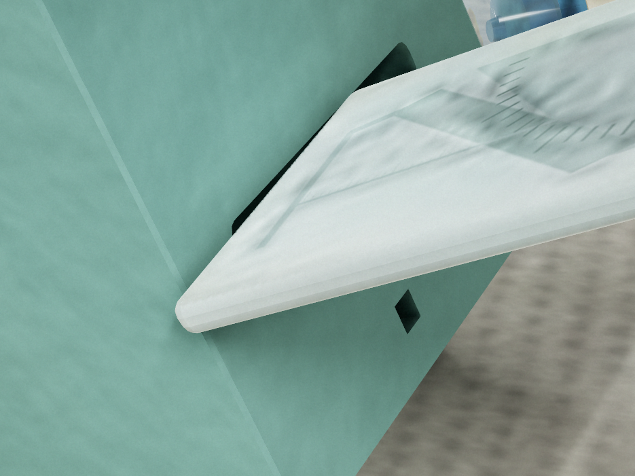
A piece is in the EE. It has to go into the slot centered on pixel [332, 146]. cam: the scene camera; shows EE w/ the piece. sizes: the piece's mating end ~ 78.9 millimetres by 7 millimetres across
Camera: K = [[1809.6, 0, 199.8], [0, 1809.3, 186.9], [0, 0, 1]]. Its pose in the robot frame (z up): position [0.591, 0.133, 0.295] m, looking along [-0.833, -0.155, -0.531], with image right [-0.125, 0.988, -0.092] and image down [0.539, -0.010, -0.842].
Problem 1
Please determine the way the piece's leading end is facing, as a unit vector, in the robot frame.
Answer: [-0.34, -0.81, -0.48]
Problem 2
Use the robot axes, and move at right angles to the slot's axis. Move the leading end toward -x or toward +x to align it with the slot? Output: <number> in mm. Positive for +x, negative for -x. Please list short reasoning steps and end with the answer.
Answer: Move toward the bottom of the picture ≈ -9.6 mm, along [0.51, 0.17, -0.84]
Move further from the camera ≈ 29.8 mm, along [-0.79, 0.49, -0.38]
x: -9.6 × 0.51 + 29.8 × -0.79 = -28.4 mm
Answer: -28.4
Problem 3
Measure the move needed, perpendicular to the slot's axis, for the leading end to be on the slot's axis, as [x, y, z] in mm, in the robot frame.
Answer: [-28.3, 13.0, -3.1]
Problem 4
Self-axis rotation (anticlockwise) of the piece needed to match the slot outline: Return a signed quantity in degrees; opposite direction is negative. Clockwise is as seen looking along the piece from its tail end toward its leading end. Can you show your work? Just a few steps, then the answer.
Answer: Across its leading end, its midline runs from (264, 192) to (281, 219)
Matched to the slot, that would run from (264, 191) to (281, 219)
So it's rolled about 2° anticlockwise
Answer: -2
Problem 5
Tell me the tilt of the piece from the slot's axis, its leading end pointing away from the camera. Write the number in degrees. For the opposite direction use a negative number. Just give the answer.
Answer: +3
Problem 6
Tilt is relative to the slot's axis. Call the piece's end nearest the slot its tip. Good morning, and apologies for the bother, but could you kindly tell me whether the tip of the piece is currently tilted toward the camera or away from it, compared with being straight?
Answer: Away
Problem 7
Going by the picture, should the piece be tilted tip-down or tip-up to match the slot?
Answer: tip-up
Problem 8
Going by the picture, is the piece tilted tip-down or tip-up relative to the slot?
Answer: tip-down
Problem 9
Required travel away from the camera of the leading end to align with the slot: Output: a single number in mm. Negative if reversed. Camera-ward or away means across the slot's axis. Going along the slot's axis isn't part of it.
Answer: +29.8
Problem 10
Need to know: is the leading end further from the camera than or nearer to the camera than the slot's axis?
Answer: Nearer
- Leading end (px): (273, 205)
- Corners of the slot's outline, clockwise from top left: (403, 37), (420, 77), (249, 272), (227, 227)
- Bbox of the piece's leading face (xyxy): [165, 91, 364, 338]
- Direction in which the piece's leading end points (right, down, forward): [-0.71, 0.23, 0.67]
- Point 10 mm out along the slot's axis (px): (371, 138)
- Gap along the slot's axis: 4.4 mm
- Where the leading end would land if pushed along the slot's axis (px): (255, 208)
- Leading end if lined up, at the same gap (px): (349, 142)
